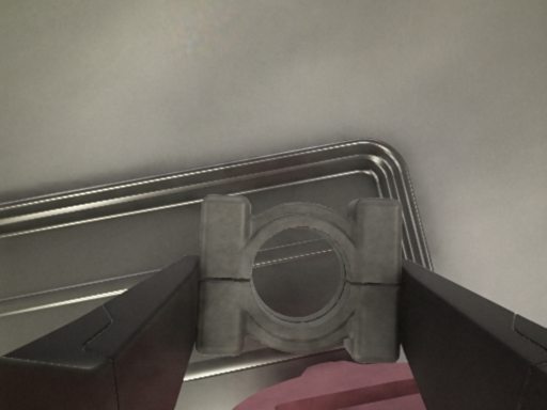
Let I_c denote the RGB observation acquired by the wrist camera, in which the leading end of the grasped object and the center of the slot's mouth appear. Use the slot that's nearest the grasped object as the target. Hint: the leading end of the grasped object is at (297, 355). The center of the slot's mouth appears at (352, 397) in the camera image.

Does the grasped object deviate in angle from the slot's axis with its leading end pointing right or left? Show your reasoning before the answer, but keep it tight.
Leading end at (297, 355)
30 mm back along its center line: (300, 233)
If it were straight, that would be at (276, 235)
The difference has a component of 24.7 px right
At about 3.93 px/mm, that's 24.7 / 3.93 = 6.3 mm
Its tail end leans asin(6.3 / 30) = 12° that way, so its leading end points left
Answer: Left
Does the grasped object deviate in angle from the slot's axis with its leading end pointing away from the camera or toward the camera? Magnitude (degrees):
Away, 5 degrees
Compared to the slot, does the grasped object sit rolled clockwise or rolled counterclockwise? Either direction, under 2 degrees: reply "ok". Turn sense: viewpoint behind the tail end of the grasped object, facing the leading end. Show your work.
Across its leading end, its midline runs from (200, 352) to (393, 357)
Matched to the slot, that would run from (199, 352) to (392, 357)
So it's rolled about 1° clockwise
Answer: ok
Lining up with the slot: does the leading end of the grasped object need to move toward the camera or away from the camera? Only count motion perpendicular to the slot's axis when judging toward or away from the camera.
Away
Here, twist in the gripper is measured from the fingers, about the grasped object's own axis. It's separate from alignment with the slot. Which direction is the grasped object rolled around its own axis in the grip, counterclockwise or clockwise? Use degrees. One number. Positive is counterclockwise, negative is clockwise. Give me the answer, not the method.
0
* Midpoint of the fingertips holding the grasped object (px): (289, 275)
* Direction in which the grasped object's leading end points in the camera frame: [-0.04, 1.00, -0.07]
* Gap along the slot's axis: 22.8 mm
